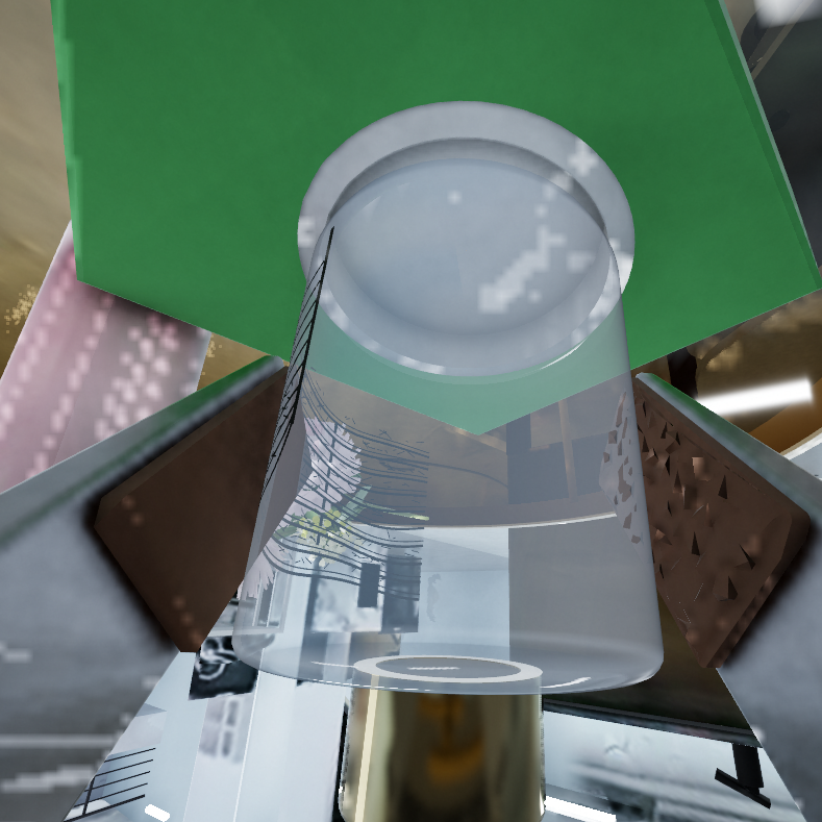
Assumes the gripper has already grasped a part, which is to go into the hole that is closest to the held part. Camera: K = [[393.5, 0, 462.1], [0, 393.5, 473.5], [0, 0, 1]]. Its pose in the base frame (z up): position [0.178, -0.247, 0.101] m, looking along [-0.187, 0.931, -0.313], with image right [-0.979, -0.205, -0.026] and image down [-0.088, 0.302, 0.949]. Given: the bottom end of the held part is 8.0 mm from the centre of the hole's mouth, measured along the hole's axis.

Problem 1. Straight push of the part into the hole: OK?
Not yet. Shift the part 3.8 mm away from the camera. Then slide it straight in.

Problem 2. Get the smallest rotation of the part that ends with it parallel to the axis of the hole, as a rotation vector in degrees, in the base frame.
[-1, -1, 0]

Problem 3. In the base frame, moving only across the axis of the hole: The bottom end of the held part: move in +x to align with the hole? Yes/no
no

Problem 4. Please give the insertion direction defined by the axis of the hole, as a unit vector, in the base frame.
[0.00, 0.00, -1.00]

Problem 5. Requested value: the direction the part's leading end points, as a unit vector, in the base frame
[-0.01, 0.01, -1.00]

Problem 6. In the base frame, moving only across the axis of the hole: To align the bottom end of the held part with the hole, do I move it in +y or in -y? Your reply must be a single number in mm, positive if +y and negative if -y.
3.7

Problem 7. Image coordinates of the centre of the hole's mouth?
x=465, y=290

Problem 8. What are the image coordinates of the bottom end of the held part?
x=464, y=305

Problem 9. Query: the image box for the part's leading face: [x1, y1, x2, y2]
[318, 152, 613, 382]

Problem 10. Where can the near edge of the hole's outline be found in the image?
x=469, y=136

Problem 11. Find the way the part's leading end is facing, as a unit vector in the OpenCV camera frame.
[0.04, -0.94, 0.33]

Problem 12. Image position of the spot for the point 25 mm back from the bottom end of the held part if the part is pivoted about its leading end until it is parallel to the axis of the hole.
x=461, y=402

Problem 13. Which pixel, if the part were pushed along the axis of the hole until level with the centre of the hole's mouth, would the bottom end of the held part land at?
x=465, y=278

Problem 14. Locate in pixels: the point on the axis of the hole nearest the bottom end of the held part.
x=464, y=317

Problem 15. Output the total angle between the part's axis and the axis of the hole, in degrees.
1°
